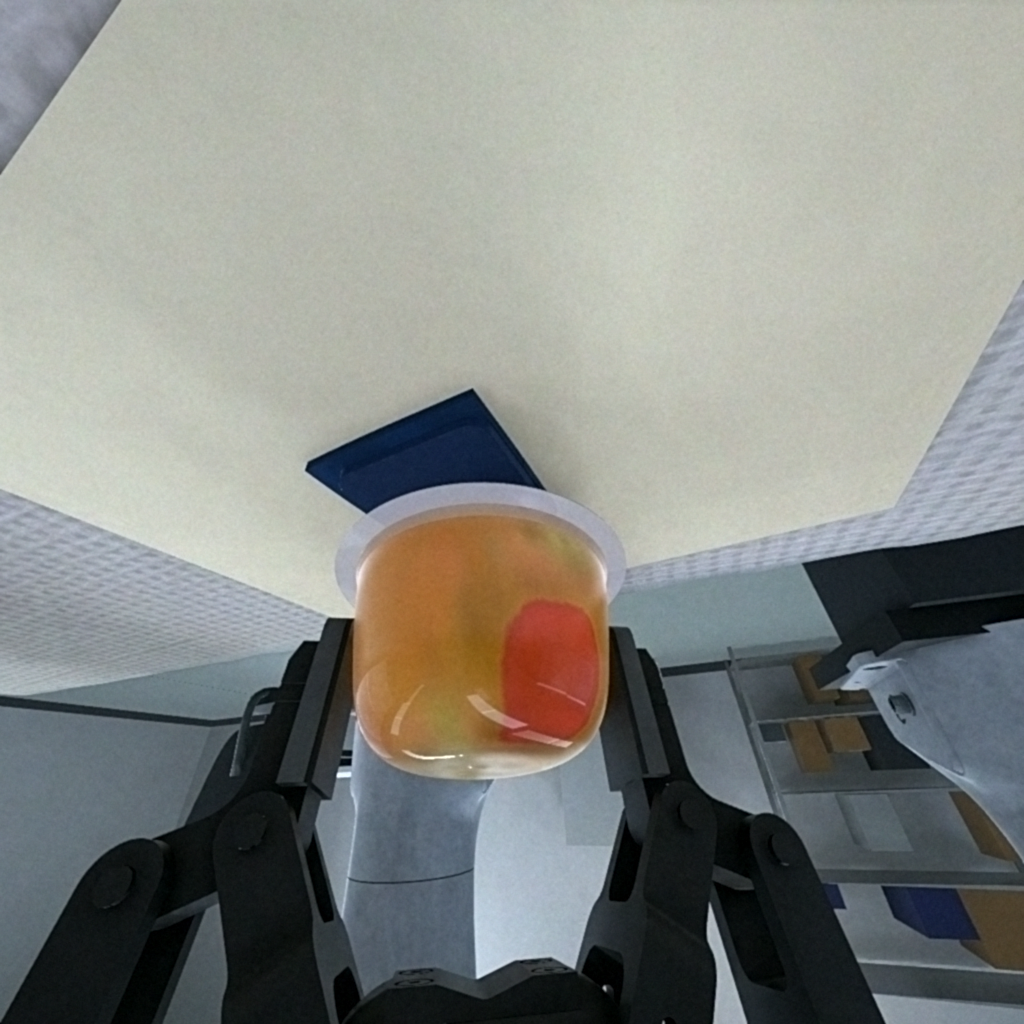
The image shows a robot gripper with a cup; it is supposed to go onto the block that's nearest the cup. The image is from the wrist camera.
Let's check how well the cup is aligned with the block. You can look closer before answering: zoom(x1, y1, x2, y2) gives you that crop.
zoom(100, 270, 720, 890)
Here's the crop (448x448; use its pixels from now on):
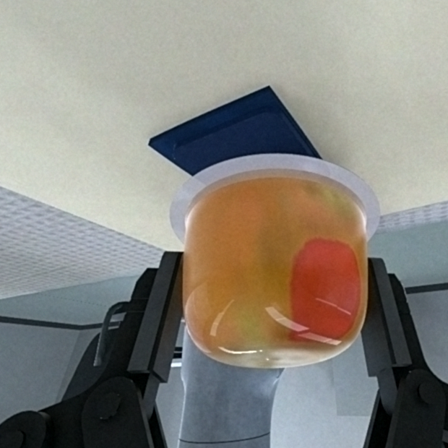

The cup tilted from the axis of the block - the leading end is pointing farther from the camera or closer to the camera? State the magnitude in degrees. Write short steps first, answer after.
If it were straight, the cup would be seen about 66° from end-on
It's seen about 58° from end-on
Its back end leans 66 - 58 = 8° closer to the camera, so its leading end points farther from the camera
Final answer: 8 degrees farther

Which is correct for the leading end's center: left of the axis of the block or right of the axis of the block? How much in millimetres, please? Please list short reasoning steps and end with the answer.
Leading end at (275, 230), block at (254, 169)
Gap along the axis ≈ 32.9 mm
Pushed straight on, it lands at (276, 169)
Its miss has a component of 21.3 px right
Scale that way ≈ 2.0 px/mm
Offset = 21.3 / 2.0 = 10.6 mm
Final answer: 10.6 mm right

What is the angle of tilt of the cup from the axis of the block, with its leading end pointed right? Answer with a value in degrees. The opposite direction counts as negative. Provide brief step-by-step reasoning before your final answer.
Leading end at (275, 230)
30 mm back along its center line: (274, 301)
If it were straight, that would be at (274, 304)
The difference has a component of 0.7 px left
At about 2.7 px/mm, that's 0.7 / 2.7 = 0.3 mm
Its back end leans asin(0.3 / 30) = 1° that way, so its leading end points right
Final answer: 1

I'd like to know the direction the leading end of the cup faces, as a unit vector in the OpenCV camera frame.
[-0.04, -0.73, 0.68]

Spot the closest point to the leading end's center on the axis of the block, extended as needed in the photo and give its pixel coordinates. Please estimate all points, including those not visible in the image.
(250, 230)
